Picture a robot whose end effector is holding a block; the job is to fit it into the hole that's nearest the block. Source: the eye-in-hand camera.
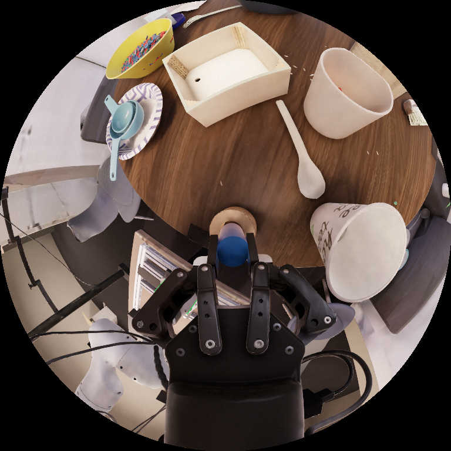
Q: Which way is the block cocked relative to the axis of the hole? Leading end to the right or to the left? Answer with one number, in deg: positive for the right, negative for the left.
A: -15
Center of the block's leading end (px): [231, 234]
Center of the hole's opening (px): [231, 233]
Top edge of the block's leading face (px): [231, 222]
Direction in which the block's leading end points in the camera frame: [0.01, -0.21, 0.98]
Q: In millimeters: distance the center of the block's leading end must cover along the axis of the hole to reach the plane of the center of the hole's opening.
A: Hard to tell from this far: roughly 0 to 11 mm. A closer look would help.
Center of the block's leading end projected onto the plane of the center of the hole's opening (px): [232, 233]
